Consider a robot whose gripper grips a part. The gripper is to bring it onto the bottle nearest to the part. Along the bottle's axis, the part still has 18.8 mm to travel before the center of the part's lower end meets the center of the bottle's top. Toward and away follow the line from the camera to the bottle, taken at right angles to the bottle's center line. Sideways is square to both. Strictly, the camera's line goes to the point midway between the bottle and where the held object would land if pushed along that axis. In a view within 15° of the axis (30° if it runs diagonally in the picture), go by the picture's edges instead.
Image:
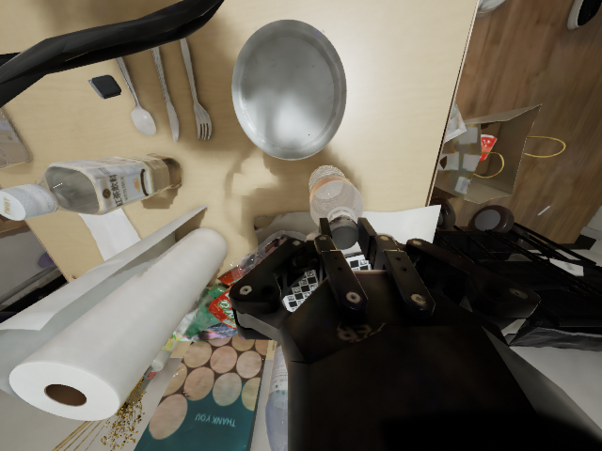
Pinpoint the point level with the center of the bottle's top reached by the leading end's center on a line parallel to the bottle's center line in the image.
(338, 222)
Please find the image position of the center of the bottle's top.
(342, 224)
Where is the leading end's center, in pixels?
(341, 231)
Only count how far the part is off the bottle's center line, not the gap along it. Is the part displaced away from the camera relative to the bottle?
No
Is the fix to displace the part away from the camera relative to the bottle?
Yes
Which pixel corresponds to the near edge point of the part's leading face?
(336, 217)
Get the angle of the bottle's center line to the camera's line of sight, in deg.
26 degrees
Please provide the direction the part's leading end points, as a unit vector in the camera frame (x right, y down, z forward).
[0.03, -0.49, 0.87]
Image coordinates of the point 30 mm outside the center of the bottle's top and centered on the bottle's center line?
(348, 238)
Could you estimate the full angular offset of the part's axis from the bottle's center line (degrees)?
5 degrees
